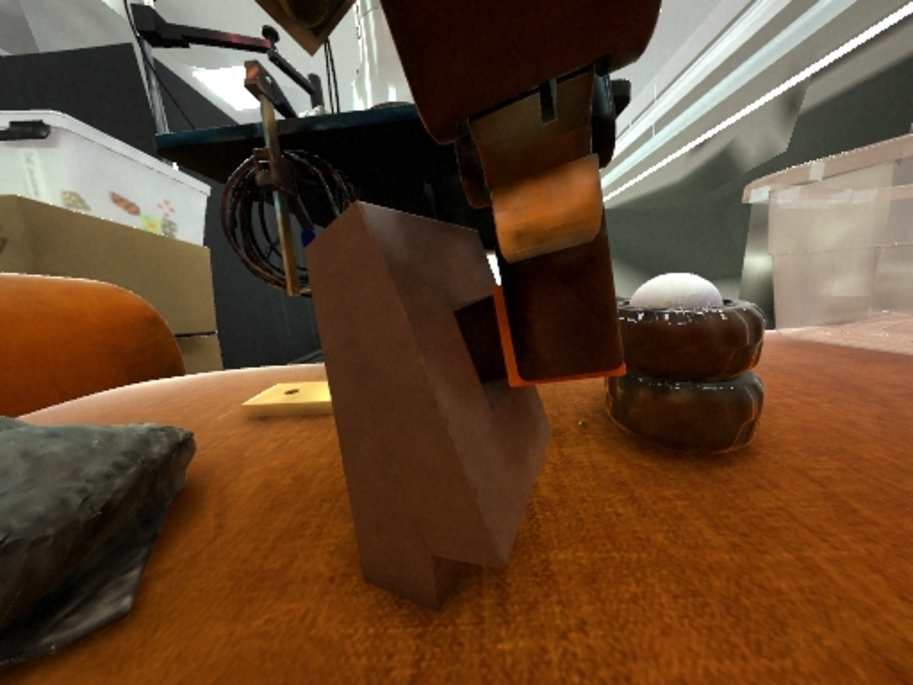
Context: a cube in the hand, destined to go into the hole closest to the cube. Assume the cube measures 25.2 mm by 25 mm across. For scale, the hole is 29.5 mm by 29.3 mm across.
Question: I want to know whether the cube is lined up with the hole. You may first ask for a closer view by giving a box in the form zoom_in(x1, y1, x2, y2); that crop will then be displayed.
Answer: zoom_in(340, 230, 590, 480)
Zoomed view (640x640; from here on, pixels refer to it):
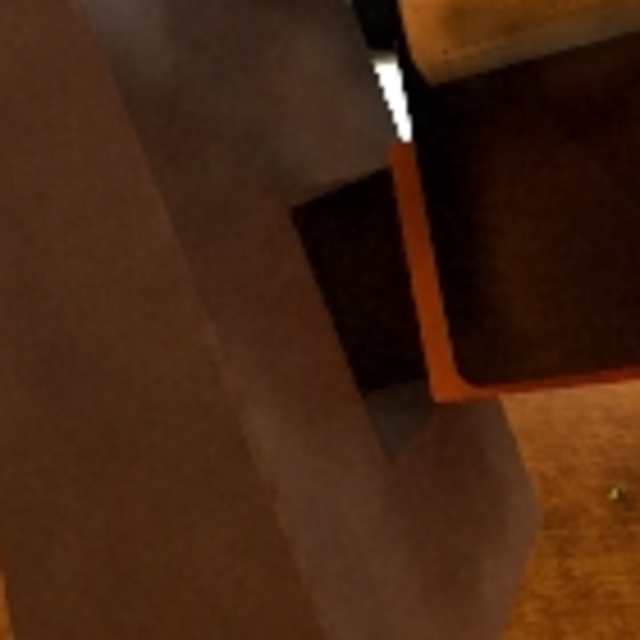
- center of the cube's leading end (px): [428, 266]
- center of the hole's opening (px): [390, 295]
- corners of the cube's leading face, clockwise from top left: [386, 143], [424, 164], [459, 356], [433, 403]
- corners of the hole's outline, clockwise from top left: [282, 193], [391, 165], [468, 368], [388, 467]
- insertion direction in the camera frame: [-0.80, 0.28, 0.54]
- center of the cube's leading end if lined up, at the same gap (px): [435, 281]
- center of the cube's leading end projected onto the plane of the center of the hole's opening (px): [383, 280]

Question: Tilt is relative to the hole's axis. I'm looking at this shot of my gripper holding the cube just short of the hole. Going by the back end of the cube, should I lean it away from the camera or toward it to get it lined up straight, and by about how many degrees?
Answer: Toward the camera, 13°

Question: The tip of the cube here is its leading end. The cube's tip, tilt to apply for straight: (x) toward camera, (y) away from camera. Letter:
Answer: y

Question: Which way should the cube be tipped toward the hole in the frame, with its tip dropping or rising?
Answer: dropping

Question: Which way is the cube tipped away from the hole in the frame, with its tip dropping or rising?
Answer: rising
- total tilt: 16 deg
